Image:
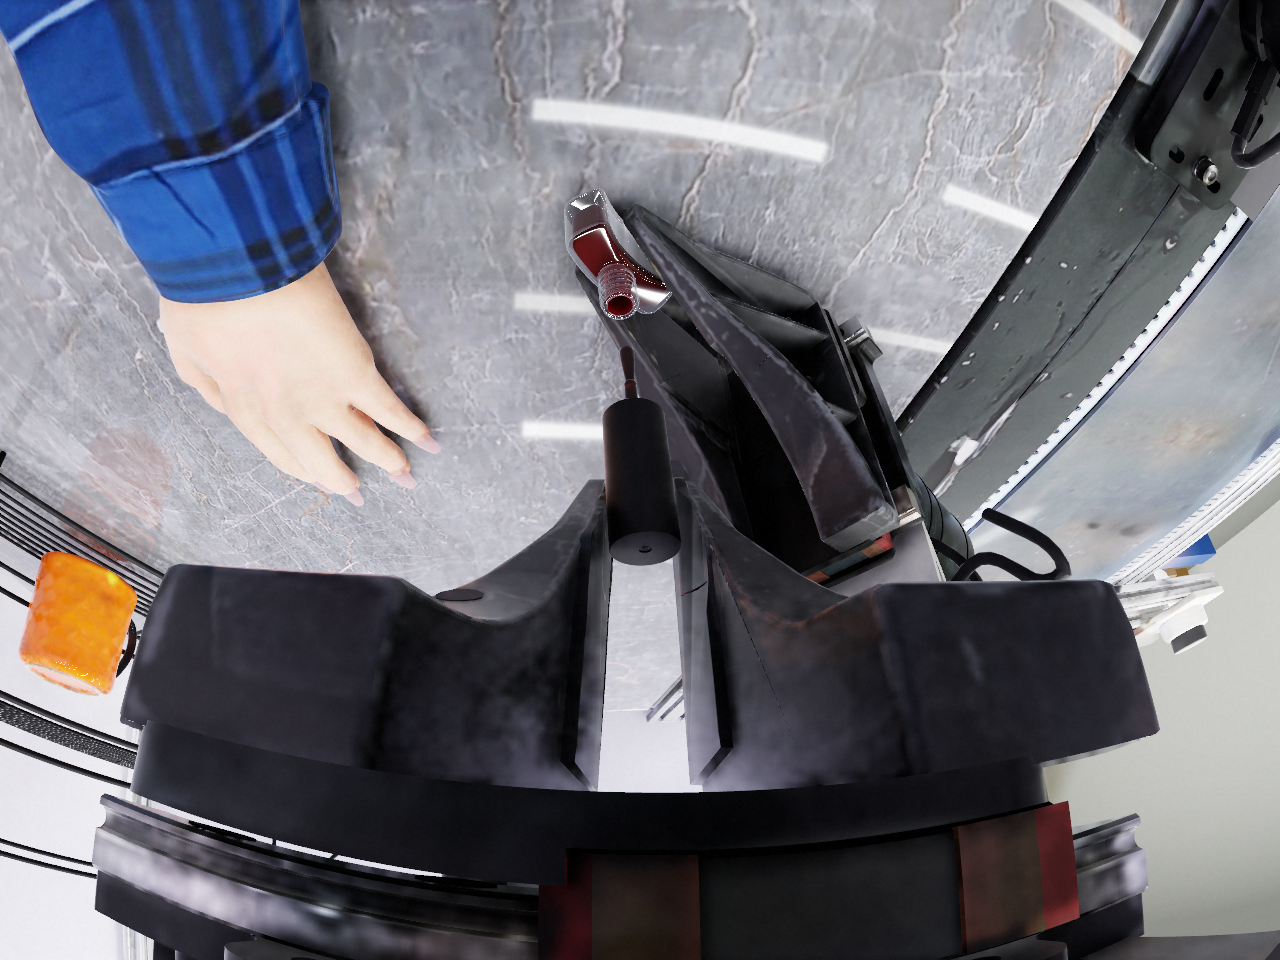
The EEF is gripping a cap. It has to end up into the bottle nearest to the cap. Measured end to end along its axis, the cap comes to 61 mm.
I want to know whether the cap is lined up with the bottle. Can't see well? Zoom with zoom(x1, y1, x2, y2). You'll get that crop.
zoom(490, 250, 690, 450)
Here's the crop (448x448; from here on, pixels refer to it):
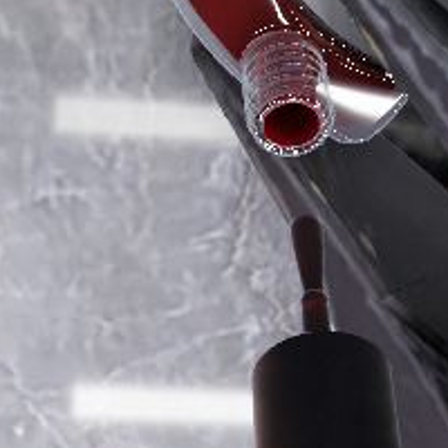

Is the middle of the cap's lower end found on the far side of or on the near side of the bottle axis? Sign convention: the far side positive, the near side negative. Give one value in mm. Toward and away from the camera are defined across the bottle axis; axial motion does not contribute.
-3.4

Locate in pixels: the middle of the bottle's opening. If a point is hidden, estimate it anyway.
(291, 125)

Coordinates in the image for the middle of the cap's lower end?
(305, 221)

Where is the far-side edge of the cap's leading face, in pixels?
(306, 233)

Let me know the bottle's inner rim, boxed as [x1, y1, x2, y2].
[264, 104, 318, 146]

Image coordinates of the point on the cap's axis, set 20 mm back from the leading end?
(316, 344)

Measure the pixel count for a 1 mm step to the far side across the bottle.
5.8

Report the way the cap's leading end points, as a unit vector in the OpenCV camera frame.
[-0.08, -0.81, 0.58]

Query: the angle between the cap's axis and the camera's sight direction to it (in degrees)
42

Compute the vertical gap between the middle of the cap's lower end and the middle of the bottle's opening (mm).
22.8

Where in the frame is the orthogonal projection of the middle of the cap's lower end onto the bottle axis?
(303, 242)

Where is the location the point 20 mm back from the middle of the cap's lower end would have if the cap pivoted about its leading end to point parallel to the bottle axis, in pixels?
(318, 345)

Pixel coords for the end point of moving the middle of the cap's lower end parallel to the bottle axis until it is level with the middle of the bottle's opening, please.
(293, 105)
